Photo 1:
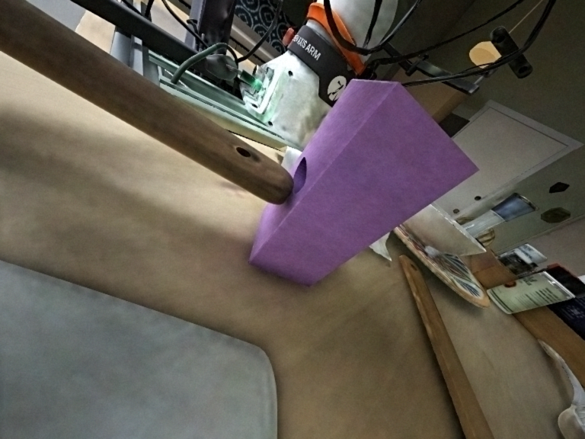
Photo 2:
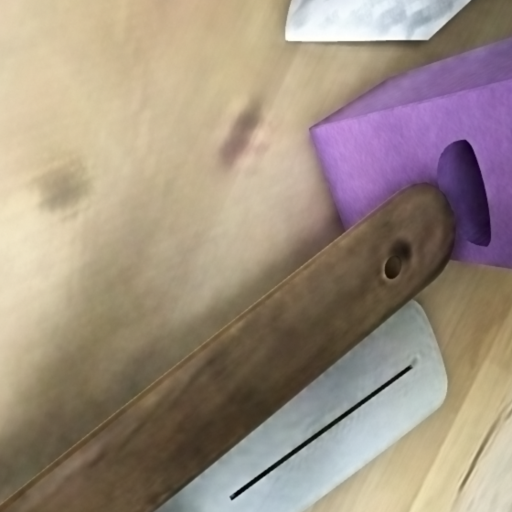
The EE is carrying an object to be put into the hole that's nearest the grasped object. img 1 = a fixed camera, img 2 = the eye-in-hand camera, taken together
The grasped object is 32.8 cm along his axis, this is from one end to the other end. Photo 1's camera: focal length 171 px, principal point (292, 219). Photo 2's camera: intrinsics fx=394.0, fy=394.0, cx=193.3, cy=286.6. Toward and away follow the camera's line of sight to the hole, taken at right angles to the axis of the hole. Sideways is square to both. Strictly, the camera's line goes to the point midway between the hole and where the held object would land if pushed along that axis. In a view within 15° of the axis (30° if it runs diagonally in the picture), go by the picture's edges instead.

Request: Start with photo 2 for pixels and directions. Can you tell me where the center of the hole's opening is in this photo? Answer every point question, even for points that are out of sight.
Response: (462, 196)

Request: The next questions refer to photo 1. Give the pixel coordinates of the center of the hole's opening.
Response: (299, 175)

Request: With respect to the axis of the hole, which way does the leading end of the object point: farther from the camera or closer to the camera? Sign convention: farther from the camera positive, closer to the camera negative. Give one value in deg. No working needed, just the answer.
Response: +1

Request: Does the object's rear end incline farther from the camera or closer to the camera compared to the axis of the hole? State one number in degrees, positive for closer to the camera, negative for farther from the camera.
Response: +1

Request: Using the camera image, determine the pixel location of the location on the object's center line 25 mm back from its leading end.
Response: (236, 161)

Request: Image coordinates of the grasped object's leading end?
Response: (288, 192)

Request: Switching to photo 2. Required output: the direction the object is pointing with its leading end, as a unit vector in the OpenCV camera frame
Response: [0.79, -0.56, 0.24]

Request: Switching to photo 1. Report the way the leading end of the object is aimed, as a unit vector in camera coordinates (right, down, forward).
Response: [0.83, 0.45, 0.33]

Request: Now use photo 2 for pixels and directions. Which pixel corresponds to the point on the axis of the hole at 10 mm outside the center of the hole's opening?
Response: (435, 216)

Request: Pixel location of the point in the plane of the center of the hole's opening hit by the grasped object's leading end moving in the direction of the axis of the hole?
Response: (439, 214)

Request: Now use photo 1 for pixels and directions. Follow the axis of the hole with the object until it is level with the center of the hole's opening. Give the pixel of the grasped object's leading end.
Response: (289, 193)

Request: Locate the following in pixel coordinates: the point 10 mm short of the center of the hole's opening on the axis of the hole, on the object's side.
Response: (280, 163)

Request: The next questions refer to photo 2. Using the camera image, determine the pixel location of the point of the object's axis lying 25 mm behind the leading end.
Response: (374, 265)

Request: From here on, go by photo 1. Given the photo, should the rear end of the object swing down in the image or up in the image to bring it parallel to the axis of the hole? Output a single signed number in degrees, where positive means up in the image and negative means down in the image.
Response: -1

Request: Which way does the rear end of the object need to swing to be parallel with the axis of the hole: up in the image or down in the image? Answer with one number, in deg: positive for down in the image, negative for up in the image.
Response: +1

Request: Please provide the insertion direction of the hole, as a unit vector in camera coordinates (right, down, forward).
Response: [0.84, 0.44, 0.32]

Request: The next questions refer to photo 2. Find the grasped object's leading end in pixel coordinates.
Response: (436, 215)

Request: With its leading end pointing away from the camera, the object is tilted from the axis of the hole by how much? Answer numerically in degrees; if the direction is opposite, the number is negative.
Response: +1
